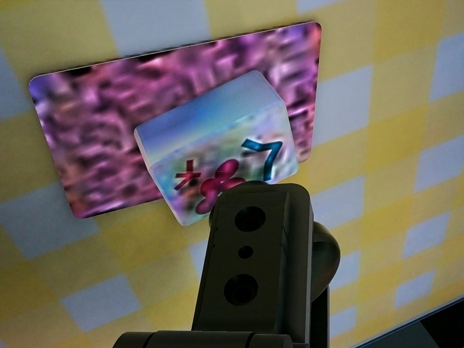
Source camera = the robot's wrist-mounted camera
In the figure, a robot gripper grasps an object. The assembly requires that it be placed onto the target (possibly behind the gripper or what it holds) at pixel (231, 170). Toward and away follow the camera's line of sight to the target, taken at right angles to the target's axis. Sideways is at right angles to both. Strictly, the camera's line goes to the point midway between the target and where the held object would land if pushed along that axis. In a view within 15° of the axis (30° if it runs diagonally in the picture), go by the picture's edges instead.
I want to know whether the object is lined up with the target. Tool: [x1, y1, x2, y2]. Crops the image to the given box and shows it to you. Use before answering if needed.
[80, 60, 330, 310]
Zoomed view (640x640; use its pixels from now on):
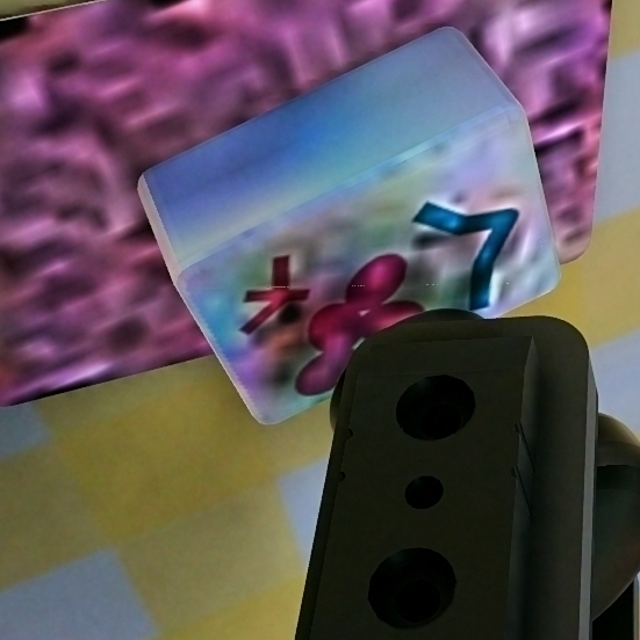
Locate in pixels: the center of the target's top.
(388, 283)
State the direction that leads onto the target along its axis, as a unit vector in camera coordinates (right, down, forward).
[-0.36, -0.63, 0.69]
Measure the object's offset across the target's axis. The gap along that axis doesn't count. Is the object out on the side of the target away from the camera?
Yes
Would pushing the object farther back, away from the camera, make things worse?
Yes
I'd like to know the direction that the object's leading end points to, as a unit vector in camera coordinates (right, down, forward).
[-0.43, -0.60, 0.68]
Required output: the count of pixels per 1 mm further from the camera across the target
6.0
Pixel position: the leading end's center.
(413, 380)
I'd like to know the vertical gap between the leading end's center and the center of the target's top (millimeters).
12.8 mm
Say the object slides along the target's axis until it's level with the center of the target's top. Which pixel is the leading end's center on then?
(372, 306)
